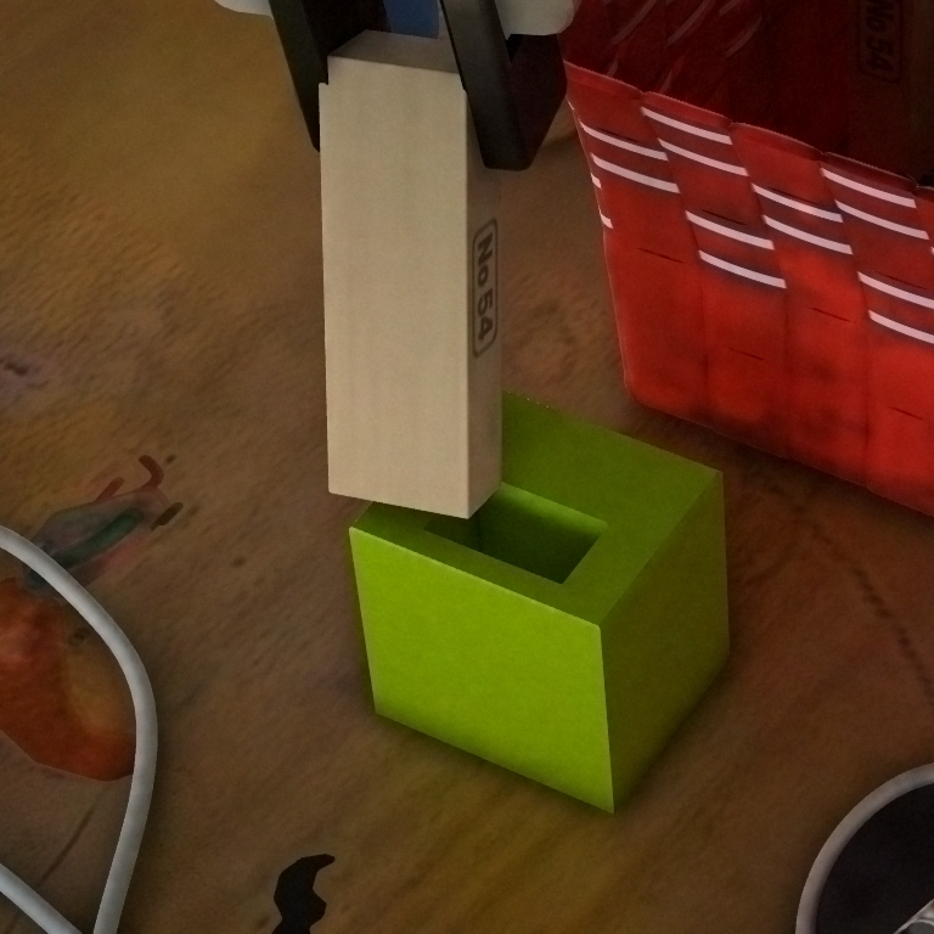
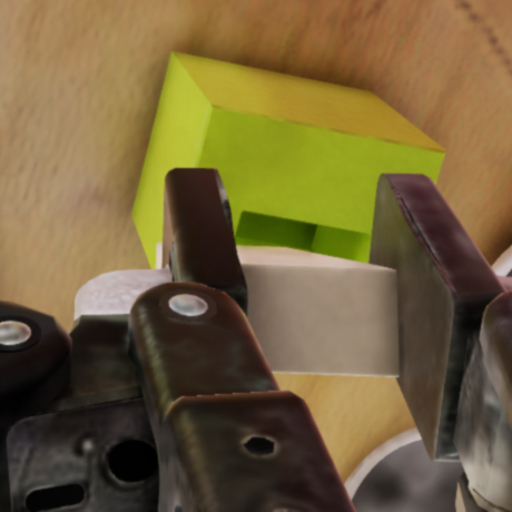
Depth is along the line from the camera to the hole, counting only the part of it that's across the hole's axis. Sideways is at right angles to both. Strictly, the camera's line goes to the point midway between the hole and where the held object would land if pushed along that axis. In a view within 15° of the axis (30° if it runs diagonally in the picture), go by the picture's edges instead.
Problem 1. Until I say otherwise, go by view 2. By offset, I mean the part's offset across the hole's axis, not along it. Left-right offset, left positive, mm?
15 mm
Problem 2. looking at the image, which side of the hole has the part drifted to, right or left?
left
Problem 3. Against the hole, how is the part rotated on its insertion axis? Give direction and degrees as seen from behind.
Anticlockwise 9°
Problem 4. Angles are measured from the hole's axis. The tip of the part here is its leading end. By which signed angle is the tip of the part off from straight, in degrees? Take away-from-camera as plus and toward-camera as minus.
+18°
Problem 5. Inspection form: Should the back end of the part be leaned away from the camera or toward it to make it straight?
The back end should be leaned 18° away from the camera.
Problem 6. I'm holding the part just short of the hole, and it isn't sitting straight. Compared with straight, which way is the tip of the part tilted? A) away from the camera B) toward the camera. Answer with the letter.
A
